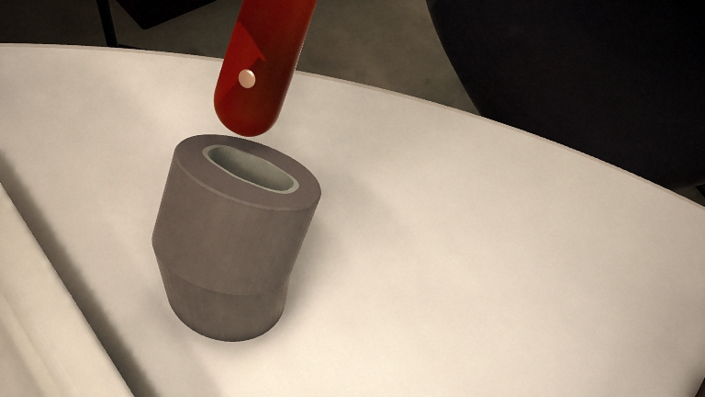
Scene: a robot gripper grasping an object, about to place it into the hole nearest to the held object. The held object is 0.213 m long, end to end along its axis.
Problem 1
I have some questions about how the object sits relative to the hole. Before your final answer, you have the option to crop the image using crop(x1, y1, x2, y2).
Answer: crop(50, 0, 390, 340)
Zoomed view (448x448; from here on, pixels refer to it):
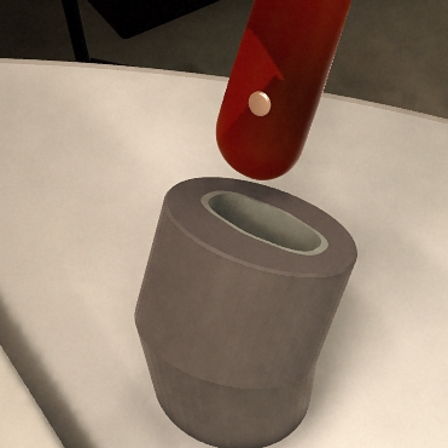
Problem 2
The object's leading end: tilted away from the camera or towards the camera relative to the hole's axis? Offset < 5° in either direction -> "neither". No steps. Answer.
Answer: neither
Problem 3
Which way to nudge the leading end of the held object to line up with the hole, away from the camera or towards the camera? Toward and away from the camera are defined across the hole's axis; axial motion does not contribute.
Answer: Towards
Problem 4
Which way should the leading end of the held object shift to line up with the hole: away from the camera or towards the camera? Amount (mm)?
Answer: 9.7 mm towards
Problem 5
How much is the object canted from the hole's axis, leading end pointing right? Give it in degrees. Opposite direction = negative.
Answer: -0.6
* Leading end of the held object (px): [247, 175]
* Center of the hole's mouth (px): [265, 221]
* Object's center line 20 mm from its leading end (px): [277, 81]
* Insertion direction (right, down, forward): [-0.35, 0.85, 0.39]
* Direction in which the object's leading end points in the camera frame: [-0.36, 0.84, 0.39]
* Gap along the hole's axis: 4.3 mm
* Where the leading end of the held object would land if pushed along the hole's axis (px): [241, 194]
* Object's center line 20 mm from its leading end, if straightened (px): [276, 81]
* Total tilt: 0.8°
